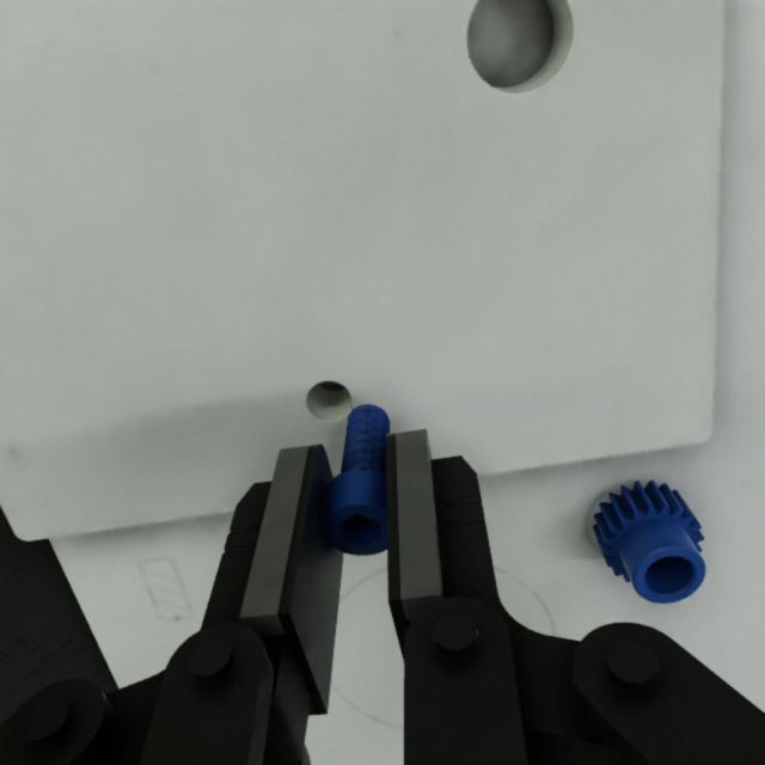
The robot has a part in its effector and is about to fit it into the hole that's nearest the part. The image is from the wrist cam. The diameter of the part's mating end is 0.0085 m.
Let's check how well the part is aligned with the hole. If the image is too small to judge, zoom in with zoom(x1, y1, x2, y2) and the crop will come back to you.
zoom(260, 360, 490, 590)
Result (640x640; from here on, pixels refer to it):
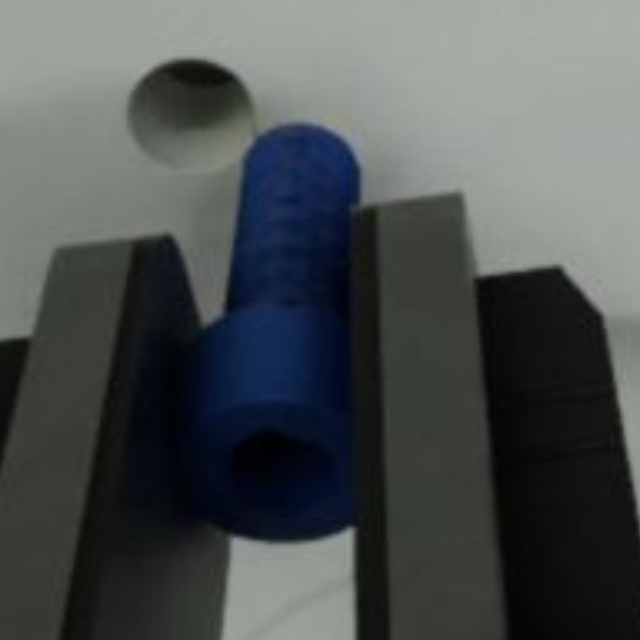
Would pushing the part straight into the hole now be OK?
No. Swing the part's tail end 12° nearer to the camera, pivoting on its leading end. Shift the part 8.1 mm to the left and 0.6 mm nearer to the camera. Then slide it straight in.
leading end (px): (302, 168)
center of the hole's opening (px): (191, 117)
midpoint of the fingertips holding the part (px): (286, 408)
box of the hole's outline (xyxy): [129, 61, 253, 172]
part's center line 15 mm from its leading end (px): (292, 321)
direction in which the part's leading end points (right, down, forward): [0.03, -0.61, 0.79]
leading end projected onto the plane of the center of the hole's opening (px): (303, 136)
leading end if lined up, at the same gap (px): (186, 149)
